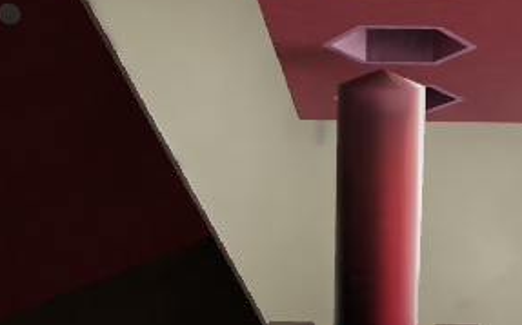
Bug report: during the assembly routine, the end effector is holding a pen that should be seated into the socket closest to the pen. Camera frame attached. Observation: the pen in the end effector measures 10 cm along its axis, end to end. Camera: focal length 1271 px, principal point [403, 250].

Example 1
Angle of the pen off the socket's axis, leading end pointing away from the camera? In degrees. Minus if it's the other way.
-22

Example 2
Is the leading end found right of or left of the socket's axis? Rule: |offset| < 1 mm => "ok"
Left

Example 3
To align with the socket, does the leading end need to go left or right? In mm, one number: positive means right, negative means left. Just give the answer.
2.0
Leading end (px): [381, 68]
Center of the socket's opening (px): [399, 46]
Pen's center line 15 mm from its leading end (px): [378, 192]
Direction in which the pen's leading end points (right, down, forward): [0.03, -0.96, -0.28]
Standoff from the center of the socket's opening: 2.8 mm
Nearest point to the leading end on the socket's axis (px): [399, 69]
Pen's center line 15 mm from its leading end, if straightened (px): [380, 194]
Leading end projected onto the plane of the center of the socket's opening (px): [382, 45]
